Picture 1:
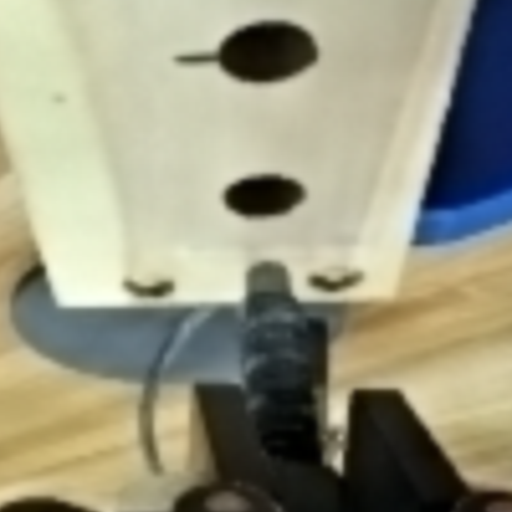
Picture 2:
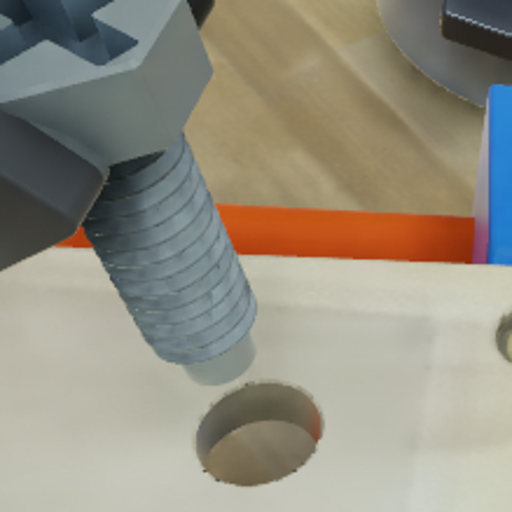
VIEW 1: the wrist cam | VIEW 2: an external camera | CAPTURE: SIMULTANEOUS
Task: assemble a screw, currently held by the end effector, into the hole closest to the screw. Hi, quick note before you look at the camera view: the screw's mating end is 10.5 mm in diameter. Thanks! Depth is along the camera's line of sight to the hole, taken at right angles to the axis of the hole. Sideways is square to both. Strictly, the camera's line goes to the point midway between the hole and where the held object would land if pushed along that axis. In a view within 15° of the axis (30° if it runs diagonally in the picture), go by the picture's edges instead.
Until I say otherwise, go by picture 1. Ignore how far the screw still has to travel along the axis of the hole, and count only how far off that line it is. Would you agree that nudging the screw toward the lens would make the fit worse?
Yes

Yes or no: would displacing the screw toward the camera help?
No

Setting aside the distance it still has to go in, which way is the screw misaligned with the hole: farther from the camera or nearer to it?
Nearer

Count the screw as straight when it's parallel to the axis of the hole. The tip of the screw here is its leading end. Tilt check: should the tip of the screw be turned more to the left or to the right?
right

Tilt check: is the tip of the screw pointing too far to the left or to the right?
left

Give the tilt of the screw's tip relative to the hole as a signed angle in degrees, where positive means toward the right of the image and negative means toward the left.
-3°

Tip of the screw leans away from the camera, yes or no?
Yes
